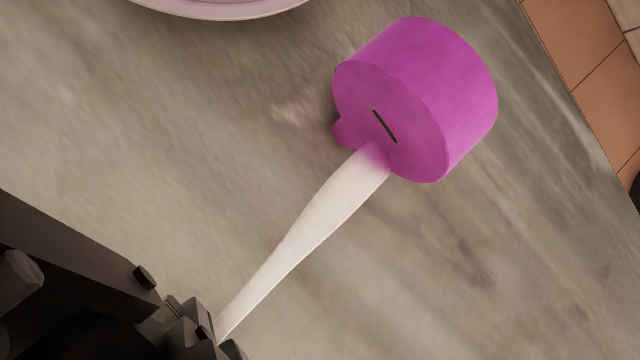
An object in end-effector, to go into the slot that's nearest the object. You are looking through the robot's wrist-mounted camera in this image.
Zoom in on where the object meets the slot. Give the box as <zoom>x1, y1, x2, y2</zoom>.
<zoom>250, 40, 470, 260</zoom>
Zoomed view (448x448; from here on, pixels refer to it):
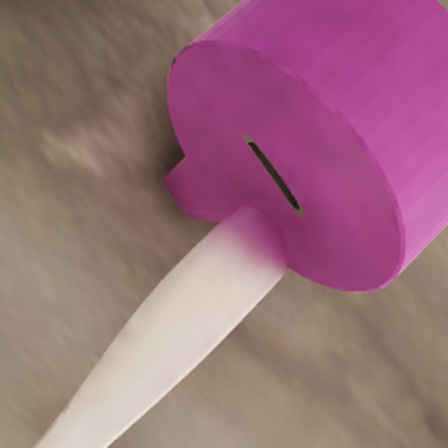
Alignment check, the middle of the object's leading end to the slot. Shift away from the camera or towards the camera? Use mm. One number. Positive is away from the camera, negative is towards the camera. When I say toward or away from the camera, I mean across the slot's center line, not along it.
0
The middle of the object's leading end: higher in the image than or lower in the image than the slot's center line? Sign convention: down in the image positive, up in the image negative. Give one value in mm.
7
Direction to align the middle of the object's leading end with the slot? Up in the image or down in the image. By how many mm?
7 mm up
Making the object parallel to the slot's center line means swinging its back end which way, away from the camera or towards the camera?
Away
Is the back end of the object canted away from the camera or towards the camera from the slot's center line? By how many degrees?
13 deg towards
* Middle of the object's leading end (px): (275, 224)
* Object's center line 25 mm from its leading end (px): (203, 302)
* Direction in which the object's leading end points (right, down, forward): [0.60, -0.61, 0.52]
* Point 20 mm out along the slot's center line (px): (207, 238)
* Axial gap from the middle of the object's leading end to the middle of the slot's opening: 7 mm
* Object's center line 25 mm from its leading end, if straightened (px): (188, 305)
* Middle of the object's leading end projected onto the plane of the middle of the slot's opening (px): (299, 201)
